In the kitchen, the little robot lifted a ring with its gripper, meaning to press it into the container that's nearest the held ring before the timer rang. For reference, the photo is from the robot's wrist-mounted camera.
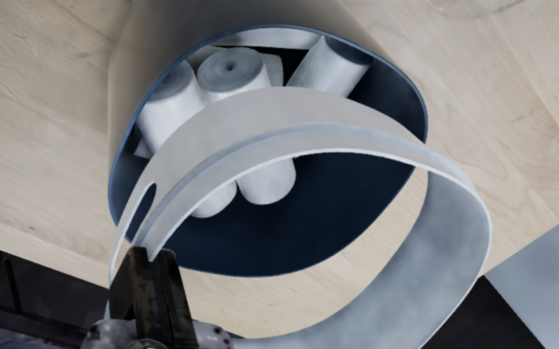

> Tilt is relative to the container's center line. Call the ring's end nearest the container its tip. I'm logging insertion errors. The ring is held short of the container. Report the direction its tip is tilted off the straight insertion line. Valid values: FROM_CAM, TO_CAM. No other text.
FROM_CAM

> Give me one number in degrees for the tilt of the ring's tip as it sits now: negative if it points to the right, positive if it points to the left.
+4°

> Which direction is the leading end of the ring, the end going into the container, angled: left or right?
left

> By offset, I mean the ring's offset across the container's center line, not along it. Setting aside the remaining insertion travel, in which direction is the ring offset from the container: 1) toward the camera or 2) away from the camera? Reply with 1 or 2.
2

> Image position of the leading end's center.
x=278, y=235

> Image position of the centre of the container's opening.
x=273, y=175

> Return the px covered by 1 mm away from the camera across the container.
1.7

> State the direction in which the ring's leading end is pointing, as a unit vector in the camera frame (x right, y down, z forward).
[-0.30, -0.59, 0.75]

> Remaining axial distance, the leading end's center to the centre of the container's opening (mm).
28 mm

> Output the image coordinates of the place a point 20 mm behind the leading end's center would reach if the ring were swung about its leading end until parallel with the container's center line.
x=291, y=273

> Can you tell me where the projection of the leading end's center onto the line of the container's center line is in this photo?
x=290, y=220

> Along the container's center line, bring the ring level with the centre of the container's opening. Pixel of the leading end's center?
x=262, y=190

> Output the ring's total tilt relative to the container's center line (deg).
5
